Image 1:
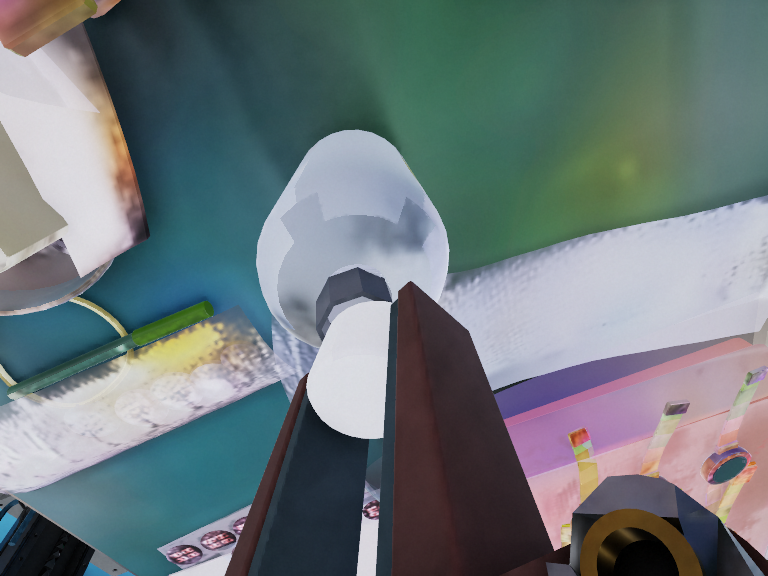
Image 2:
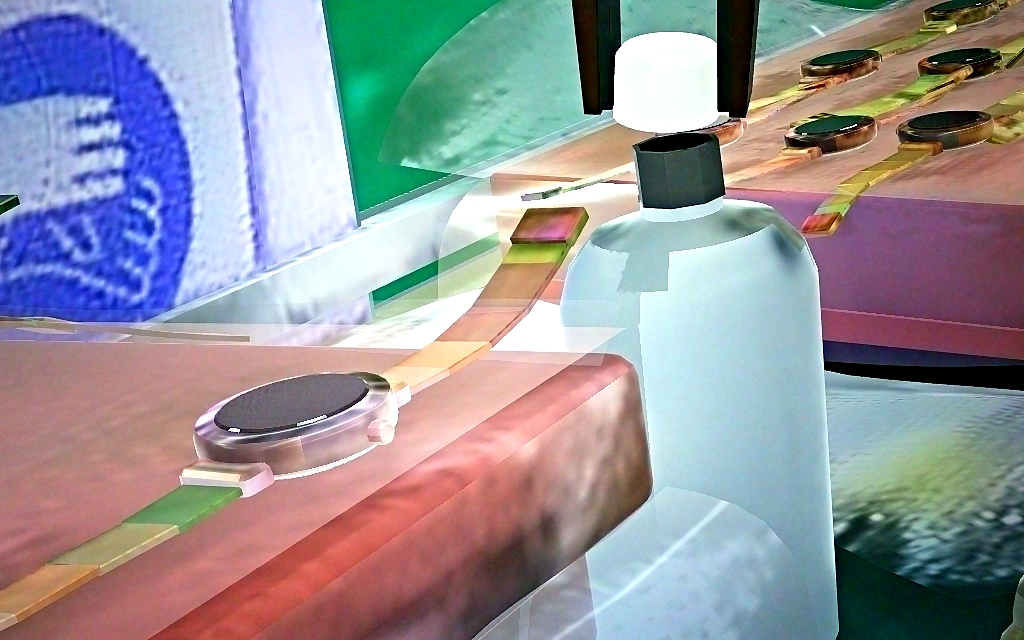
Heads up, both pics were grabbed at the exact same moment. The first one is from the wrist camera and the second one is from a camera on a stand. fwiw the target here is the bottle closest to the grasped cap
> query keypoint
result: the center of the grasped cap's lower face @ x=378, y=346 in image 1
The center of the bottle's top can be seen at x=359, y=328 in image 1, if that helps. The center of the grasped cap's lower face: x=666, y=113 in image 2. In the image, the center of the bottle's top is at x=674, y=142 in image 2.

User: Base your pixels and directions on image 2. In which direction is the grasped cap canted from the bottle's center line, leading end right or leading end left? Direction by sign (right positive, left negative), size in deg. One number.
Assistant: -7
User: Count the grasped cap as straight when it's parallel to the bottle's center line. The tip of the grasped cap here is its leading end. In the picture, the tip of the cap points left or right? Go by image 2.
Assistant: left
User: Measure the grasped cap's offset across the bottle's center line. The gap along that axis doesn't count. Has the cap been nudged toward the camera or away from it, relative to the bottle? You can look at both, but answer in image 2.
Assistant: Away from it
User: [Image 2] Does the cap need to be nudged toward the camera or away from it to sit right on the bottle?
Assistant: Toward it
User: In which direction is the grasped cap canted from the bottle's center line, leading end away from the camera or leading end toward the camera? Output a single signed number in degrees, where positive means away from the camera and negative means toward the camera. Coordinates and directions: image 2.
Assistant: 9
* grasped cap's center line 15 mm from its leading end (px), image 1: x=375, y=387
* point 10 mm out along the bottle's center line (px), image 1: x=363, y=350
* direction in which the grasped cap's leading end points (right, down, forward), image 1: [0.04, -0.48, 0.87]
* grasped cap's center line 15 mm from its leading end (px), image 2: x=666, y=59
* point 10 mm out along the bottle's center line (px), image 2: x=669, y=105
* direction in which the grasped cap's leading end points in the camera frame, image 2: [0.03, 0.90, 0.44]
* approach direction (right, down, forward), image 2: [0.15, 0.95, 0.29]
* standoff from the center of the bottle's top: 7.0 mm
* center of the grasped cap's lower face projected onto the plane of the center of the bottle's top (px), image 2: x=669, y=139
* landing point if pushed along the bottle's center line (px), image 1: x=375, y=331
